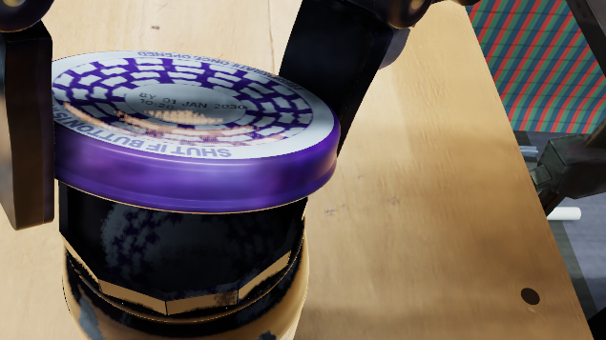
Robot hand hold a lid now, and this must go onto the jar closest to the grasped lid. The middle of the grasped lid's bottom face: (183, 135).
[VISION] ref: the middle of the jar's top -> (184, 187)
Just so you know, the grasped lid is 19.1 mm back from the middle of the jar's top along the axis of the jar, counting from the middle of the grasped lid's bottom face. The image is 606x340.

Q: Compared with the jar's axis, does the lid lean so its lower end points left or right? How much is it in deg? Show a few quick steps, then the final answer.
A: Lower end at (183, 135)
10 mm back along its center line: (187, 90)
If it were straight, that would be at (181, 101)
The difference has a component of 6.8 px right
At about 4.94 px/mm, that's 6.8 / 4.94 = 1.4 mm
Its back end leans asin(1.4 / 10) = 8° that way, so its lower end points left
Final answer: 8° left
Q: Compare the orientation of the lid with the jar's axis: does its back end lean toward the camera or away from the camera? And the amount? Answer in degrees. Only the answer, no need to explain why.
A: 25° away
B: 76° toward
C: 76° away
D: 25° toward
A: A
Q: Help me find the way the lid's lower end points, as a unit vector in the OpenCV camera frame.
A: [-0.15, 0.86, 0.48]
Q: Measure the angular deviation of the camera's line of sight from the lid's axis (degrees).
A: 67
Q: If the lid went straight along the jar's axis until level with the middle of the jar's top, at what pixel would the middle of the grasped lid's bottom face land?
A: (185, 188)
